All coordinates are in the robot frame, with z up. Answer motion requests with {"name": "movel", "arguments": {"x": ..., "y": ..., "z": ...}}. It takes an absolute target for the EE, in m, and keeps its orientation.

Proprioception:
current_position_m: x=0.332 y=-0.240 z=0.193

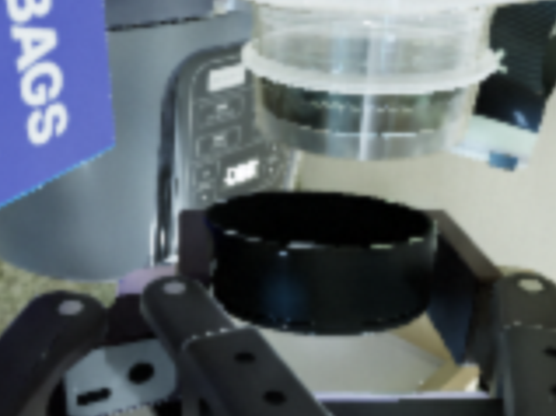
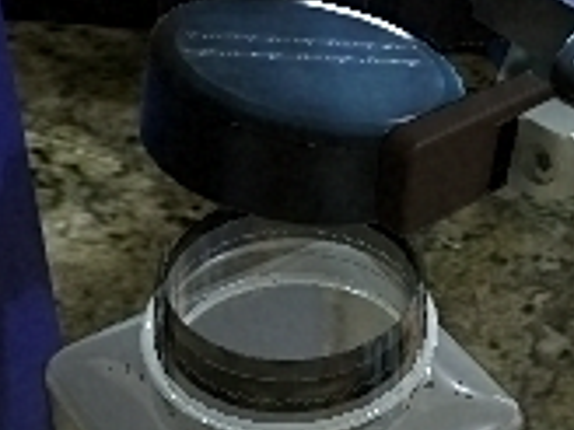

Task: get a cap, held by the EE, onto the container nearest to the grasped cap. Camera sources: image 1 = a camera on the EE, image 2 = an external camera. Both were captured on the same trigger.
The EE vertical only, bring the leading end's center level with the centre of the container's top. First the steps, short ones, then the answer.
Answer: Now at x=0.332 y=-0.240 z=0.193
Move by x=0.000 y=0.000 z=-0.020
x: 0.332 + 0.000 = 0.332
y: -0.240 + 0.000 = -0.240
z: 0.193 - 0.020 = 0.173
Final answer: {"name": "movel", "arguments": {"x": 0.332, "y": -0.240, "z": 0.173}}
